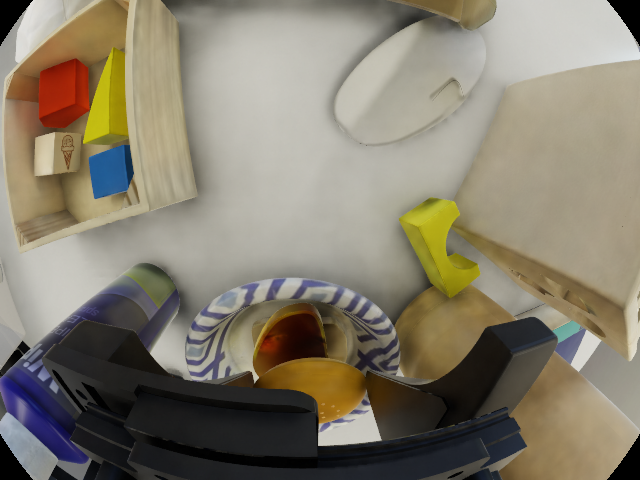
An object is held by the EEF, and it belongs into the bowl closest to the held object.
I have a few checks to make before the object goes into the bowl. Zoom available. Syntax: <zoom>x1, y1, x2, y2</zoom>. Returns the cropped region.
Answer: <zoom>150, 90, 540, 480</zoom>
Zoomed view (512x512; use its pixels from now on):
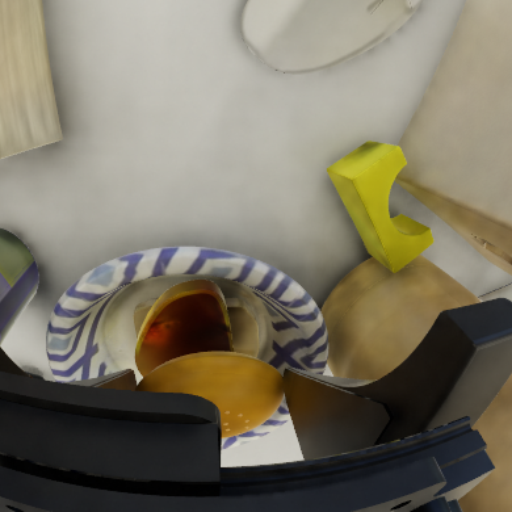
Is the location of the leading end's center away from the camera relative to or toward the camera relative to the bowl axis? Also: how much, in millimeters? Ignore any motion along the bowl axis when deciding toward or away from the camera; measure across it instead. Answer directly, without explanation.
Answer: toward, 1 mm
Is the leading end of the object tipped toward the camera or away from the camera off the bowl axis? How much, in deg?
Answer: toward, 10°
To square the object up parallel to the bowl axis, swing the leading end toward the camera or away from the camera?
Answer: away
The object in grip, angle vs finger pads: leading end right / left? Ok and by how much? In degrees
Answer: Unclear from this view: probably between 25° left and 4° right. A closer look or another angle would help.
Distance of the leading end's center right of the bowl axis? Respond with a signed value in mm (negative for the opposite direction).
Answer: 10
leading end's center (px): [208, 390]
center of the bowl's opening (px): [187, 381]
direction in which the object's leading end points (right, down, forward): [-0.11, -0.43, 0.90]
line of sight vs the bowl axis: 47°
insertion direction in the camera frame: [-0.10, -0.27, 0.96]
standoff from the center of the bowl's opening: 8 mm
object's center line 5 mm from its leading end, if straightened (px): [208, 397]
